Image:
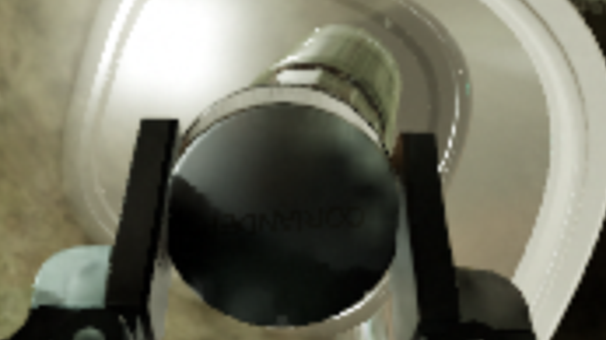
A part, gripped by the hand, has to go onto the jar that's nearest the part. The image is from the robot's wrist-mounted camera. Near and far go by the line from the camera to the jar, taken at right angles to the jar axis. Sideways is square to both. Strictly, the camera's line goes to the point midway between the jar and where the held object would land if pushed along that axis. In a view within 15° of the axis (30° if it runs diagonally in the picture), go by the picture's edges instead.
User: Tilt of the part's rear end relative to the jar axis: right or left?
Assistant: right
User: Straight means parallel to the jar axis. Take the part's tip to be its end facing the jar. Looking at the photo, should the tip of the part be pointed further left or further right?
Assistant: It should be pointed further right.
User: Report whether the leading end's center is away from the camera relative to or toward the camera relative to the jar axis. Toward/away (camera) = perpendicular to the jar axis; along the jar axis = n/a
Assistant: toward
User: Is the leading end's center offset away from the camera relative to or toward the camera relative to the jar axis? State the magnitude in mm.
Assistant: 3 mm toward
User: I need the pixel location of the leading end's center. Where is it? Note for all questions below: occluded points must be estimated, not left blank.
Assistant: (281, 192)
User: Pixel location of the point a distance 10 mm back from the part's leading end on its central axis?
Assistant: (281, 211)
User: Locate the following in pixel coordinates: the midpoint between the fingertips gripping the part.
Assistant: (283, 147)
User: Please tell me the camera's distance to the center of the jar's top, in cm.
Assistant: 18.1 cm
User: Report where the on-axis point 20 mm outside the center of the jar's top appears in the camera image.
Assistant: (284, 179)
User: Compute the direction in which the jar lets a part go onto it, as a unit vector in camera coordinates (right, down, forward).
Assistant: [0.20, -0.23, 0.95]
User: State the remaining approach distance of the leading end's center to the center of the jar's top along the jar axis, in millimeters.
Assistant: Hard to tell at this size: about 27 to 46 mm. A closer look would help.
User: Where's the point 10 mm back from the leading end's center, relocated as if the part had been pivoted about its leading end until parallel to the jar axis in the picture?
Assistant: (270, 210)
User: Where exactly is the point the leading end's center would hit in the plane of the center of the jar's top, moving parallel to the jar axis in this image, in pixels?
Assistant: (307, 145)
